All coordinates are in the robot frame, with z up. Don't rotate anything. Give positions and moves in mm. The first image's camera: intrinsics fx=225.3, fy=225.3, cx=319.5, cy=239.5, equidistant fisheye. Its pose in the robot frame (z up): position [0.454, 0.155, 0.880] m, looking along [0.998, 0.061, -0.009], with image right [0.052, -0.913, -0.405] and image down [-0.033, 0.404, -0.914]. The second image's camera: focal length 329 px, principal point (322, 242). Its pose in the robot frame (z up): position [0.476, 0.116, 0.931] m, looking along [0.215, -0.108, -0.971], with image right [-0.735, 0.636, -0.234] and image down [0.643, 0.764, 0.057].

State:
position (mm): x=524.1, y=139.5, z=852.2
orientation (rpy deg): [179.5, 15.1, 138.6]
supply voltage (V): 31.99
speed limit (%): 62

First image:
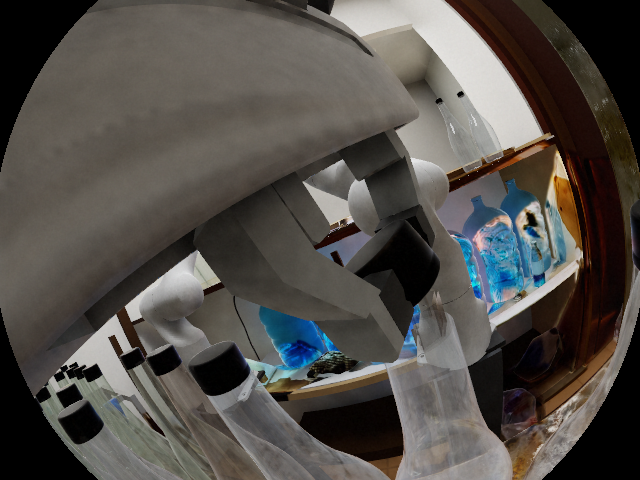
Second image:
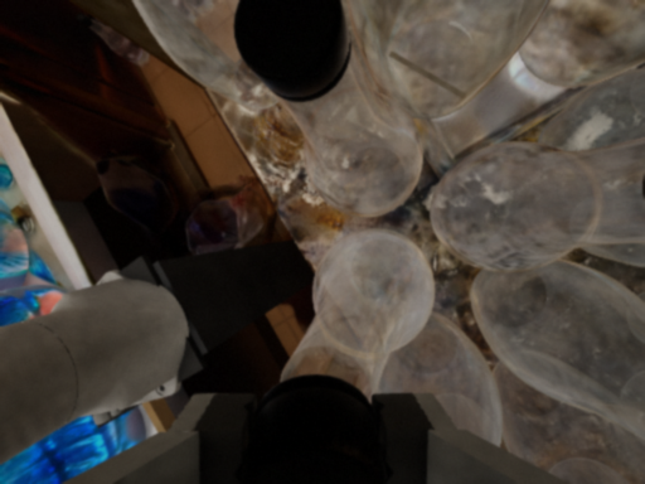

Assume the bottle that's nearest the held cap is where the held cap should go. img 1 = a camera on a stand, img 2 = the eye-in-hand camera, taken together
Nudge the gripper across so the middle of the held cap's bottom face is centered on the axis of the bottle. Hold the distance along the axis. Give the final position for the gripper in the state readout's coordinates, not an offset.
x=527.4, y=140.2, z=852.2
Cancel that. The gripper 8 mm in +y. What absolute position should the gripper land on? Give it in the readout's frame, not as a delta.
x=524.1, y=147.5, z=852.2
